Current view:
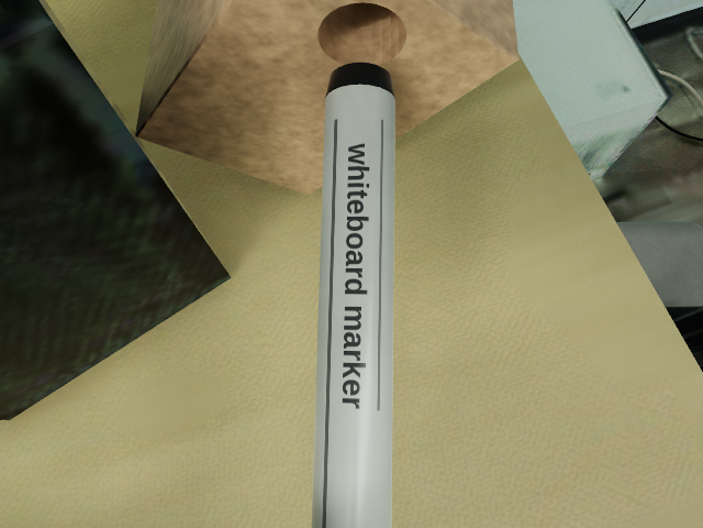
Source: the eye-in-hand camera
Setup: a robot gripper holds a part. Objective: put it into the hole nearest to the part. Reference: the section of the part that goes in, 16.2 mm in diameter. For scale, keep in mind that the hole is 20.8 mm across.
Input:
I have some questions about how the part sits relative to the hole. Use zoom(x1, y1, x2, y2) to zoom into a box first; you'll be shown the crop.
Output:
zoom(210, 0, 590, 380)
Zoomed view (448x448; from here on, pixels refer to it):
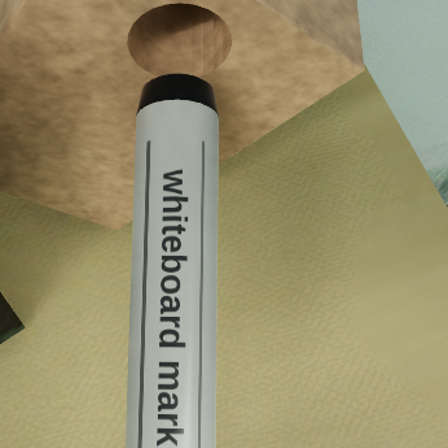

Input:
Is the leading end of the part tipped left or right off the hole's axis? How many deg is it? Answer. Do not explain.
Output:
1 degree right

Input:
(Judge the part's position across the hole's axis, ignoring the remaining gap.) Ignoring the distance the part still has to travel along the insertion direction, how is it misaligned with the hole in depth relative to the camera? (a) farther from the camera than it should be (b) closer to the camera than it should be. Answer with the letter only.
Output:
a

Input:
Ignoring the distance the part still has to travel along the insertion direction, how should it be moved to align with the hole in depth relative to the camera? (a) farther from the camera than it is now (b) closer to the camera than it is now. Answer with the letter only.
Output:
b

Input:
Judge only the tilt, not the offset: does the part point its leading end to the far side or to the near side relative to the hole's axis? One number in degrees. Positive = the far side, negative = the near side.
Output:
-9

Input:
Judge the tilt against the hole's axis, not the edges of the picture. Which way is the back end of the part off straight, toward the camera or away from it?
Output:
Away from the camera, by 9°.

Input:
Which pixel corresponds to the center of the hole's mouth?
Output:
[179, 44]

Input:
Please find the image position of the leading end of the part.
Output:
[178, 89]

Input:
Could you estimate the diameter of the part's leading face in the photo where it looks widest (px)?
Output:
75

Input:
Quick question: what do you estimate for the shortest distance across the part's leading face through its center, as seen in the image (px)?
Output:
39

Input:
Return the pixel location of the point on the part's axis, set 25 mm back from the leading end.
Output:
[175, 210]

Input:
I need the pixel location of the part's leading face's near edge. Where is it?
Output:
[178, 68]

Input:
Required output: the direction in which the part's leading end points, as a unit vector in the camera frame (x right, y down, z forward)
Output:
[0.02, -0.98, 0.18]

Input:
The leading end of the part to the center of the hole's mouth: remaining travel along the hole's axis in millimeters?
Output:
9 mm

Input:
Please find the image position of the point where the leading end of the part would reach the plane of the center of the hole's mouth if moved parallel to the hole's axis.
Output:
[178, 50]
